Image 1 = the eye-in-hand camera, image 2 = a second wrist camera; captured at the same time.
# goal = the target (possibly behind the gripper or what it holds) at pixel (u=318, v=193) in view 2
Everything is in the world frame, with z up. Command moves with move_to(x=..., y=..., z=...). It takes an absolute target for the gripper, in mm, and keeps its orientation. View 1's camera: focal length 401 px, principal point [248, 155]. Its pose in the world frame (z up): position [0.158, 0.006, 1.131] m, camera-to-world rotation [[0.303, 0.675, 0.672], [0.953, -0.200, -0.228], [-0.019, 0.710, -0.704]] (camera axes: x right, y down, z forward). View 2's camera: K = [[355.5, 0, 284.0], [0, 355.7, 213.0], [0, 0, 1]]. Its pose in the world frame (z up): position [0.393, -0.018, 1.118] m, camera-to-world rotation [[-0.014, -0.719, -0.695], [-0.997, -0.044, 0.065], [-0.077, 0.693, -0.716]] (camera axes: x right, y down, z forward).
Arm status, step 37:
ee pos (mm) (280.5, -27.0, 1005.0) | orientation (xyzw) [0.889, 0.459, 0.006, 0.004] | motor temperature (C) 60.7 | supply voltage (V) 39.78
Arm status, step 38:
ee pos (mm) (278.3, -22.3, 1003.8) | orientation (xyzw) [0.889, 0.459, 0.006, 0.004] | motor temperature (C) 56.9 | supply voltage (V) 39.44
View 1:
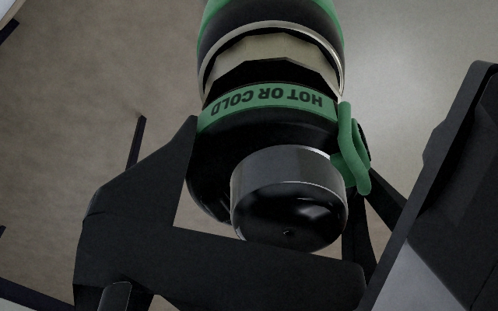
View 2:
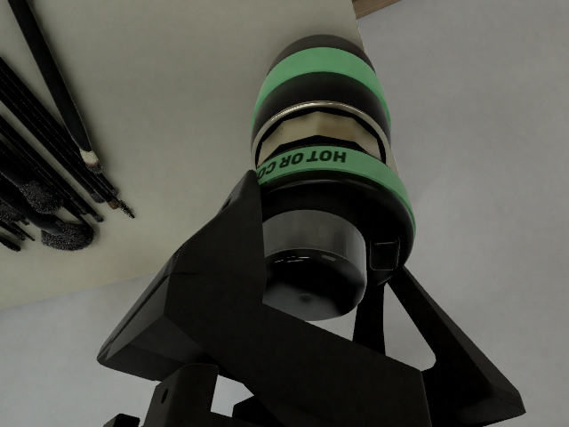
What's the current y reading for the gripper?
-22.3

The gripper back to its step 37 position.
move_to(x=280.5, y=-27.0, z=1005.0)

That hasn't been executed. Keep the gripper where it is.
move_to(x=278.3, y=-22.3, z=1003.8)

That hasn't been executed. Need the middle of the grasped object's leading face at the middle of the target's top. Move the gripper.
move_to(x=274.7, y=-20.9, z=988.0)

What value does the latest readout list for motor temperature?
56.9 C
